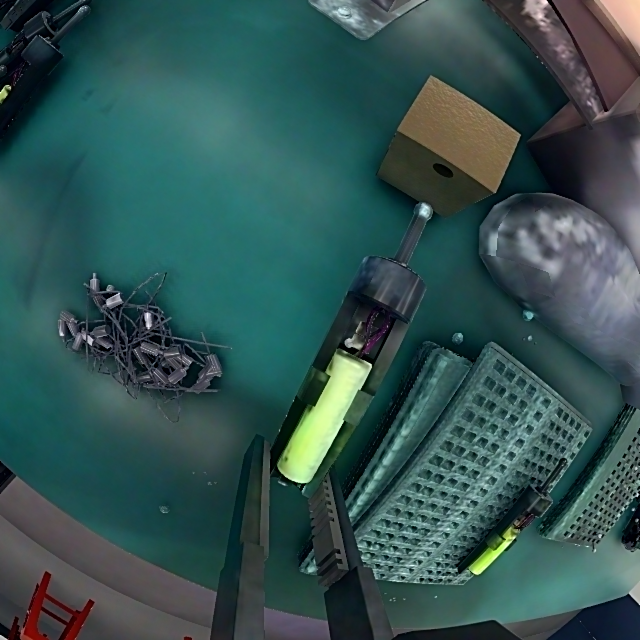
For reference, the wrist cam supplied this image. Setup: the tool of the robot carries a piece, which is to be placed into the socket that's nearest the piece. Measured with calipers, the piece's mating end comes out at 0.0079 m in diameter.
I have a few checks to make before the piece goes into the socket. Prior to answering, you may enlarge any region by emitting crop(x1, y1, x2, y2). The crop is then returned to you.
crop(380, 150, 500, 270)
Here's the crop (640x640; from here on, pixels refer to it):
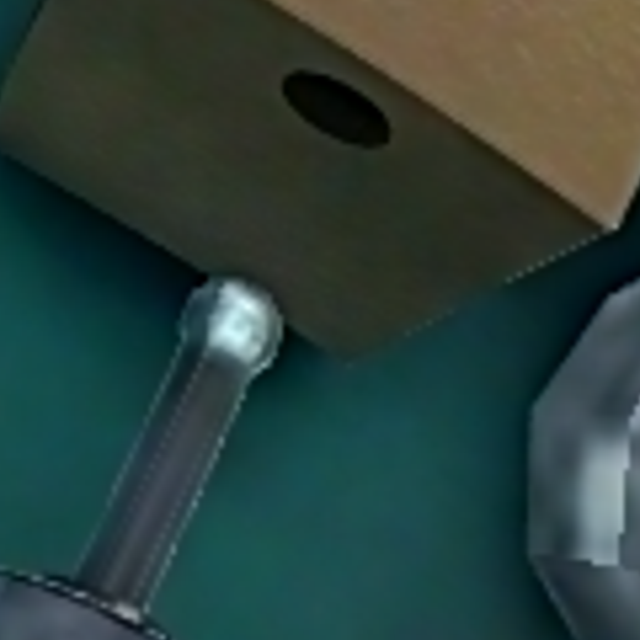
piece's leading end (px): [248, 289]
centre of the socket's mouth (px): [336, 110]
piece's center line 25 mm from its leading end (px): [123, 564]
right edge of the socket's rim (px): [390, 141]
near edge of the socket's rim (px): [349, 85]
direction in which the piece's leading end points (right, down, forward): [0.45, -0.89, 0.04]
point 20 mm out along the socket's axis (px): [223, 319]
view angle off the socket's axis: 63 deg
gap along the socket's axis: 15.2 mm
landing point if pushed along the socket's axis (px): [329, 136]
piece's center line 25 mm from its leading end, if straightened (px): [96, 563]
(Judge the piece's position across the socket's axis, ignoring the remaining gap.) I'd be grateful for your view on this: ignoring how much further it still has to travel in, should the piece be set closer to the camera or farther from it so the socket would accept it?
closer
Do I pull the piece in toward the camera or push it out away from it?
Pull it in toward the camera, 4.7 mm.
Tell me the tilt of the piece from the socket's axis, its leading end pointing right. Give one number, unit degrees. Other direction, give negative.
-4
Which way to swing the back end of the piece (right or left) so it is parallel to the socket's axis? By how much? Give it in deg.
left, 4 deg
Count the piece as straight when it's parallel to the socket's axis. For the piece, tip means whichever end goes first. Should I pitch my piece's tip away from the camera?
No.
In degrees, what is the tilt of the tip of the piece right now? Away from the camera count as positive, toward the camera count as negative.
+8°
